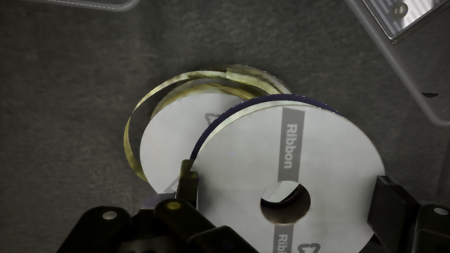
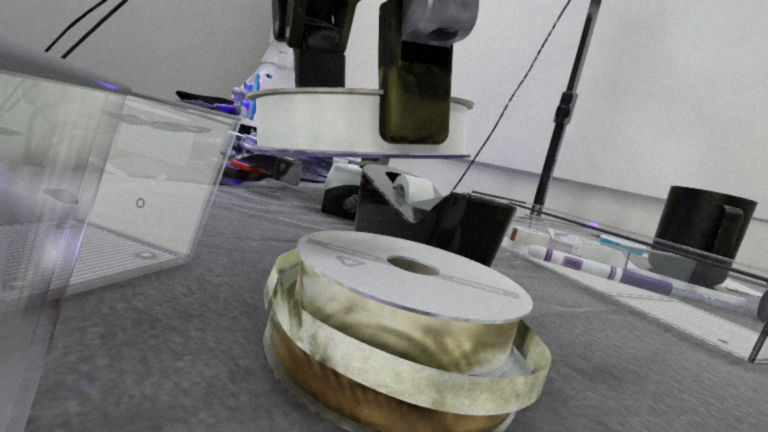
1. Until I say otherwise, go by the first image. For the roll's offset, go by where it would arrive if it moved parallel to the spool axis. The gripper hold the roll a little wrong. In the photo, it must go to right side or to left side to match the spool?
Left side
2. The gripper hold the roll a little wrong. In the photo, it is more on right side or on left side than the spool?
Right side
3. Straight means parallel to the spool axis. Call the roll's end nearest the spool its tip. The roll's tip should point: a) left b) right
b
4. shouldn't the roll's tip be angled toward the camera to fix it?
yes
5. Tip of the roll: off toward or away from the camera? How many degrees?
Away, 11°
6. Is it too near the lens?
Yes
